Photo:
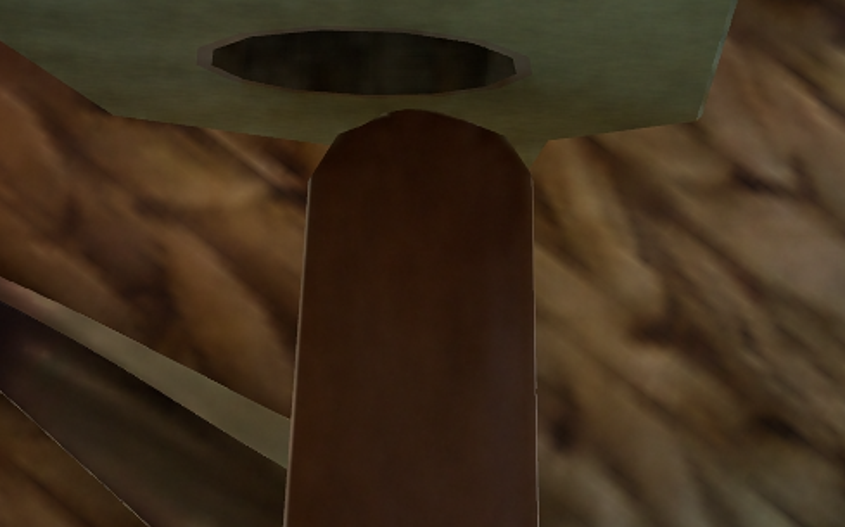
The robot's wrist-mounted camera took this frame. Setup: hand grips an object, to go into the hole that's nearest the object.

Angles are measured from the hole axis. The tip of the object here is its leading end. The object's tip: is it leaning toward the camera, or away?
away
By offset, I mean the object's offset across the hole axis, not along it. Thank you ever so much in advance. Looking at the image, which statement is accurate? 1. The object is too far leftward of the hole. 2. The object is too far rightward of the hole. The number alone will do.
2
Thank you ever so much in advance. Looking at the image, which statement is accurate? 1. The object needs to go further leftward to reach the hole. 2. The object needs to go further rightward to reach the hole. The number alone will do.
1
